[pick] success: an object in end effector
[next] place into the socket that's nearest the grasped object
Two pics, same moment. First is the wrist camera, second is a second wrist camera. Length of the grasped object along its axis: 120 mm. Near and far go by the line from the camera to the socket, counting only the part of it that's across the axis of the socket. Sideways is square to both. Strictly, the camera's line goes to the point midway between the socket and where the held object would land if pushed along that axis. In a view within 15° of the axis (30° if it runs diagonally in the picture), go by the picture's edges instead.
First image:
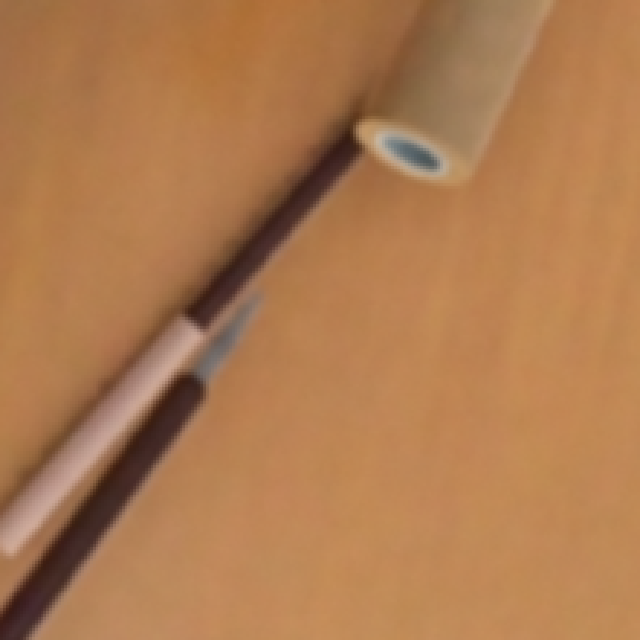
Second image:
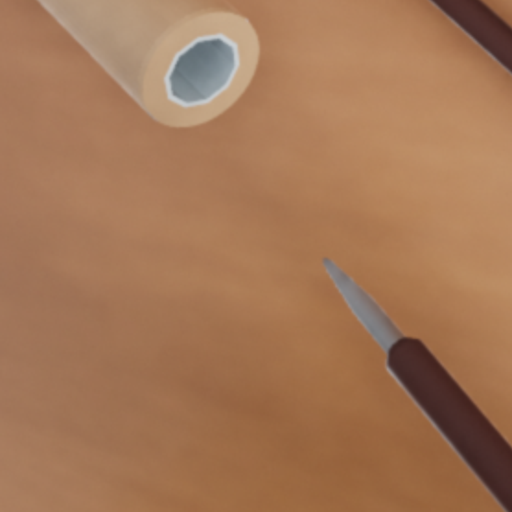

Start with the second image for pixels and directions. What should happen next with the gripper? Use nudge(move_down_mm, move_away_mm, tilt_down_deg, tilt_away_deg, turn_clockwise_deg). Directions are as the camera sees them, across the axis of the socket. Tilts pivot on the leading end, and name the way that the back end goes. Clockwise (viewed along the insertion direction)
nudge(-4.6, -6.3, -5, -9, 0)
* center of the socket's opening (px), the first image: (411, 153)
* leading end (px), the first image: (262, 289)
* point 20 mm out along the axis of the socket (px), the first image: (330, 322)
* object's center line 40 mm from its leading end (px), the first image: (6, 635)
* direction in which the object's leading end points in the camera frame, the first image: [0.58, -0.76, 0.28]
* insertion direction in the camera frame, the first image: [0.44, -0.86, 0.27]
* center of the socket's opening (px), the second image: (202, 71)
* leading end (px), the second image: (323, 258)
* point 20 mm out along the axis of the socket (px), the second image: (328, 190)
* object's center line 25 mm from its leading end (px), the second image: (500, 468)
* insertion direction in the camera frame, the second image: [-0.66, -0.58, 0.48]
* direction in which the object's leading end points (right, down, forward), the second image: [-0.64, -0.69, 0.35]
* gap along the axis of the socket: 21 mm
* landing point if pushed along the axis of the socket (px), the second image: (200, 134)
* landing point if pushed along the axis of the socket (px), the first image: (350, 115)
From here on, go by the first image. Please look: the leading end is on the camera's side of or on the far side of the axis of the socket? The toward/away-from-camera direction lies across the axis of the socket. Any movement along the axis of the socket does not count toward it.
camera's side
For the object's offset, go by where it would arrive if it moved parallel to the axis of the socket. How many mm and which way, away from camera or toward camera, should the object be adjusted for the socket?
2 mm away from the camera.
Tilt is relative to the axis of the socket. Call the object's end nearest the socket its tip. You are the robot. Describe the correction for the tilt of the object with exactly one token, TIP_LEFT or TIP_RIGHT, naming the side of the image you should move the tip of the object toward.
TIP_LEFT
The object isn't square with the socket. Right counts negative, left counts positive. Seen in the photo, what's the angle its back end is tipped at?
10°
